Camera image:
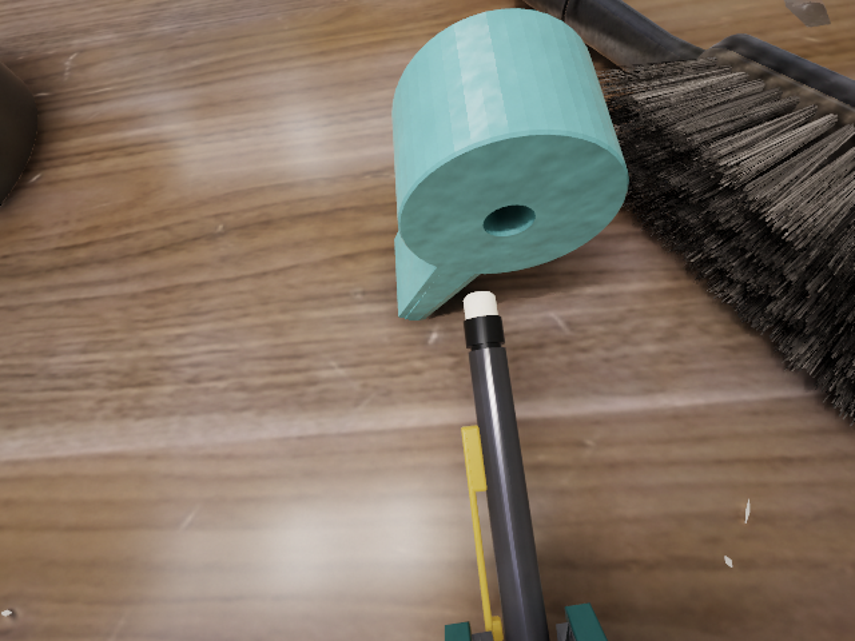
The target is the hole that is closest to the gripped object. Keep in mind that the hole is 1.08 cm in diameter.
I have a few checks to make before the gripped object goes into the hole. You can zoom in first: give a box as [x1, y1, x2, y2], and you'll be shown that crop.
[330, 120, 600, 390]
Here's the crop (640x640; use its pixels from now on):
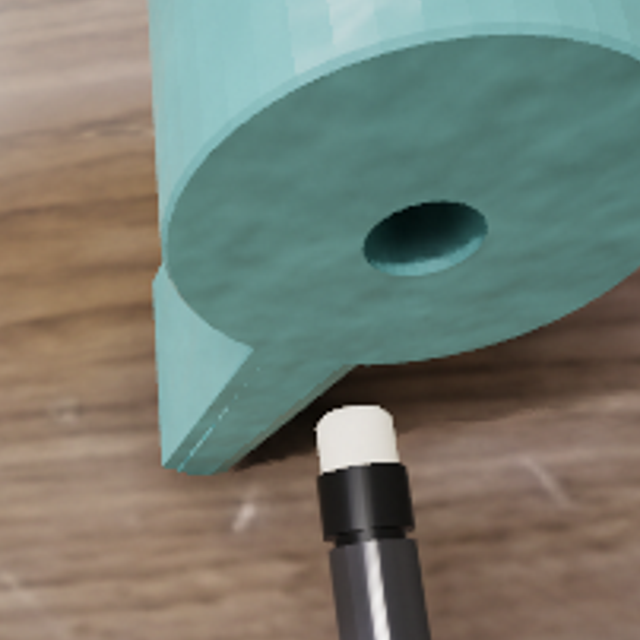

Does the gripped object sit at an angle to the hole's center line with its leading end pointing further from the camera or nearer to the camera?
nearer

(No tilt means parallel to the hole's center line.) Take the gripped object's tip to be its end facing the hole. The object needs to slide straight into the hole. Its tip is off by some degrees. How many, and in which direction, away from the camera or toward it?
9.4 degrees, toward the camera.

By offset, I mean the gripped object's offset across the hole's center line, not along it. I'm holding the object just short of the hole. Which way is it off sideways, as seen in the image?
Left.

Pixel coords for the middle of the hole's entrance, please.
[424, 240]

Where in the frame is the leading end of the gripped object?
[352, 414]

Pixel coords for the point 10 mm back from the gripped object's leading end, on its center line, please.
[369, 534]

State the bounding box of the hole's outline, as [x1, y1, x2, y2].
[363, 201, 487, 275]

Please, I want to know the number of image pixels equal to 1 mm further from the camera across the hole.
6.5

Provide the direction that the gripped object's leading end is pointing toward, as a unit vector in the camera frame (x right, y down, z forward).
[-0.11, -0.97, 0.21]

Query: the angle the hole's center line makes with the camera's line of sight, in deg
56.4°

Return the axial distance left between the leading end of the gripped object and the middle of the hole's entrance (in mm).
15.8 mm

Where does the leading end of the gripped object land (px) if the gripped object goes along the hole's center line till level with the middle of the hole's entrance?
[330, 252]
